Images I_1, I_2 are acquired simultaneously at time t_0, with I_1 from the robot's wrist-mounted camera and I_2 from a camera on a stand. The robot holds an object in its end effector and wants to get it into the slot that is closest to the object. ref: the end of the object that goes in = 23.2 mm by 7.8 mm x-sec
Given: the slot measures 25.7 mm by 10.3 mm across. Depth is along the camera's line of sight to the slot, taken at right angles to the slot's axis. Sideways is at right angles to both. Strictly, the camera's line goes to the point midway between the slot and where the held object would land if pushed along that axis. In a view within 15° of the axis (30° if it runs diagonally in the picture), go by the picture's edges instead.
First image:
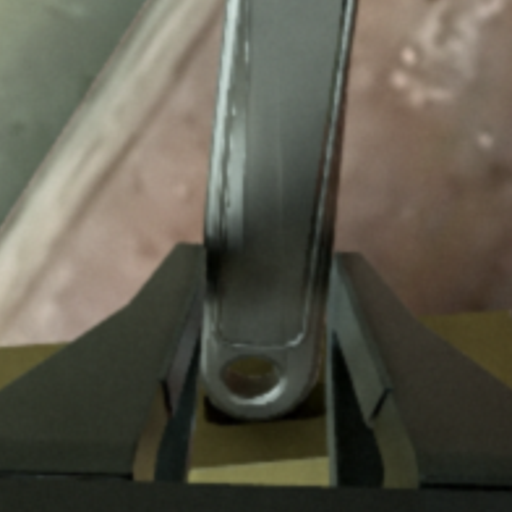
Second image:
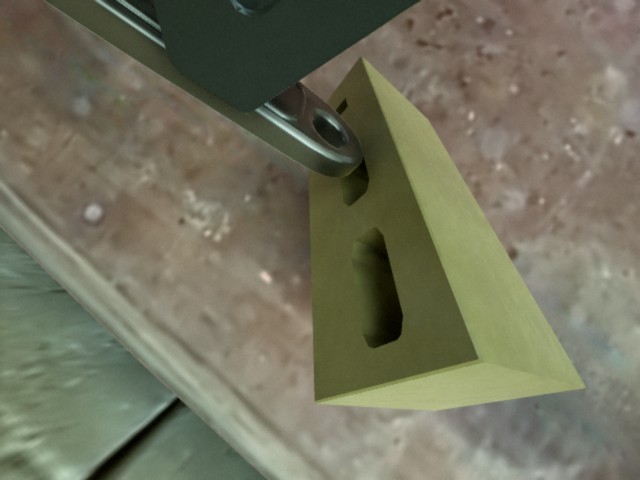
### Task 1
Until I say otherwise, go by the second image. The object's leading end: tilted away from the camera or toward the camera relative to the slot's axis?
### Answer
Toward

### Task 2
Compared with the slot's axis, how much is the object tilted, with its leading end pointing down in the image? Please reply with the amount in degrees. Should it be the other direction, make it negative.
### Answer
1

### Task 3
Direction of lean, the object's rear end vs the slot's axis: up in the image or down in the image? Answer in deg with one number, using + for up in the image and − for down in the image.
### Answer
1

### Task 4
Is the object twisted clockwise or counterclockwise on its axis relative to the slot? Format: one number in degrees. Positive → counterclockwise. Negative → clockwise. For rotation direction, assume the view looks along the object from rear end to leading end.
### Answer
-5

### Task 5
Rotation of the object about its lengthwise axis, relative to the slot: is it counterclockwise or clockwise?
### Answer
Clockwise

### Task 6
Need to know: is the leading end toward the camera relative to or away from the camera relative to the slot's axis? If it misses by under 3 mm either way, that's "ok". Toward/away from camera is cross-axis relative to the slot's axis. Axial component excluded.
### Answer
Toward
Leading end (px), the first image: x=253, y=412
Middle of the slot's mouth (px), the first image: x=268, y=402
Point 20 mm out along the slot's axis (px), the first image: x=268, y=329
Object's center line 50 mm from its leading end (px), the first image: x=273, y=204
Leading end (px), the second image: x=357, y=162
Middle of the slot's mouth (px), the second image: x=351, y=170
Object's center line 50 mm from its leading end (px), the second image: x=164, y=23
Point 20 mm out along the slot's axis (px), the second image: x=294, y=133
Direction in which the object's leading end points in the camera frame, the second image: [0.80, 0.40, 0.44]
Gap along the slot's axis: 2 mm
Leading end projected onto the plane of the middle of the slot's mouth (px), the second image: x=364, y=166
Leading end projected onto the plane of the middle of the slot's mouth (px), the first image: x=253, y=421
